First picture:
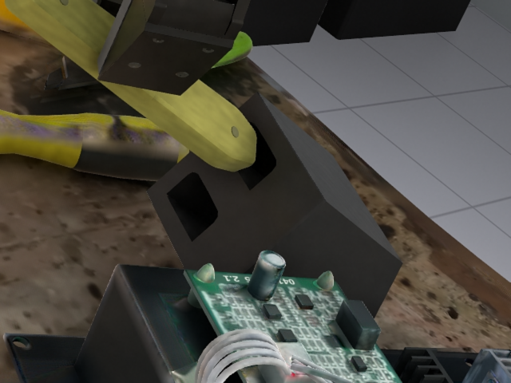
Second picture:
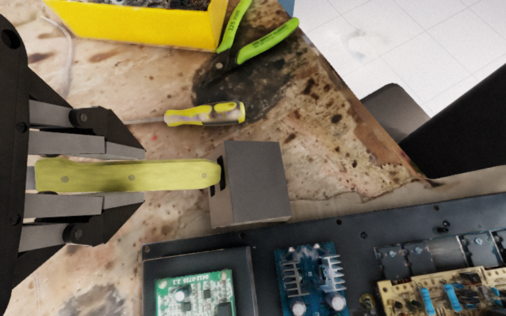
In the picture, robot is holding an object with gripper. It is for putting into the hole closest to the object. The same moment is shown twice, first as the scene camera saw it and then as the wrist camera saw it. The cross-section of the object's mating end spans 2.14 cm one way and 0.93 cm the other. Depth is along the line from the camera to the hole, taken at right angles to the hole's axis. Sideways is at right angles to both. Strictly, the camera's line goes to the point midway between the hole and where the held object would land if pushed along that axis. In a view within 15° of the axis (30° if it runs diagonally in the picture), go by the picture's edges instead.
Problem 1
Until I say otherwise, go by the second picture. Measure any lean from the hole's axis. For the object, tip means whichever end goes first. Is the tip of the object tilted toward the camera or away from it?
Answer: toward

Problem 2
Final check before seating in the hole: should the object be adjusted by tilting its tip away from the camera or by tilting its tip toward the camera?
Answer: It should be adjusted by tilting its tip 2° away from the camera.

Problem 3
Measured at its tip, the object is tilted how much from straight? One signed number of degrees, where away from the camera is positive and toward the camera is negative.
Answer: -2°
